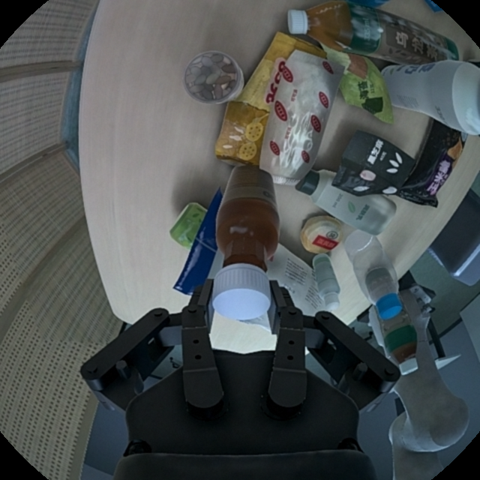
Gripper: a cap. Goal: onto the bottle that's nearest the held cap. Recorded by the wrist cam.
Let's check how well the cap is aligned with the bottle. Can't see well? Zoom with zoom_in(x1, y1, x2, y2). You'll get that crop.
zoom_in(190, 230, 290, 330)
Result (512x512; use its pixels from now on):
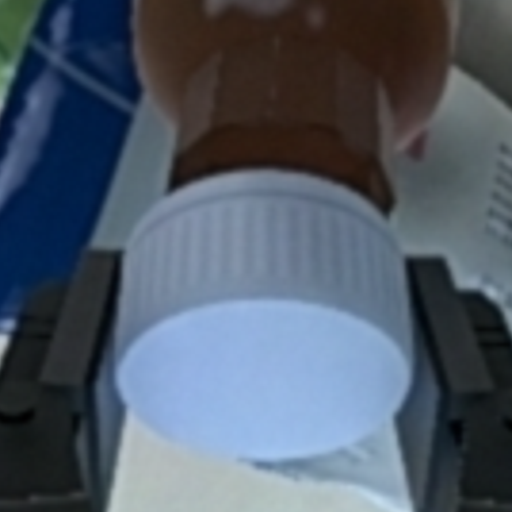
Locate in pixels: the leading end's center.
(263, 263)
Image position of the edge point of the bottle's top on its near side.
(287, 116)
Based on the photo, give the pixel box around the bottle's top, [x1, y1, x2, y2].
[166, 116, 394, 275]
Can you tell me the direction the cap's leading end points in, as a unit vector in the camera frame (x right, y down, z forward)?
[0.00, -0.62, 0.78]
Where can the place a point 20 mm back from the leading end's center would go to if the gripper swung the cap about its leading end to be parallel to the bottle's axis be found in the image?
(251, 383)
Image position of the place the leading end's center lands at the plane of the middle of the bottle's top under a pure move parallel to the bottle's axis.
(268, 216)
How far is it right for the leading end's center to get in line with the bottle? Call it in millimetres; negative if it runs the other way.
+1.4
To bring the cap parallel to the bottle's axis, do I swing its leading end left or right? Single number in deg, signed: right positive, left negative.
+4
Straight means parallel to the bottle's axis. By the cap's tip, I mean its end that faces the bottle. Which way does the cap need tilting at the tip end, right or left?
Right
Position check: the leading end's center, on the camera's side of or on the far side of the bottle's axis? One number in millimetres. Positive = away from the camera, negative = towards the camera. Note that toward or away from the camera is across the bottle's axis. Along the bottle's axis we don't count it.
+3.3
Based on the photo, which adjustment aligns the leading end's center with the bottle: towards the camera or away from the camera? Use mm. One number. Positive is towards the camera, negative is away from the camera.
+3.3
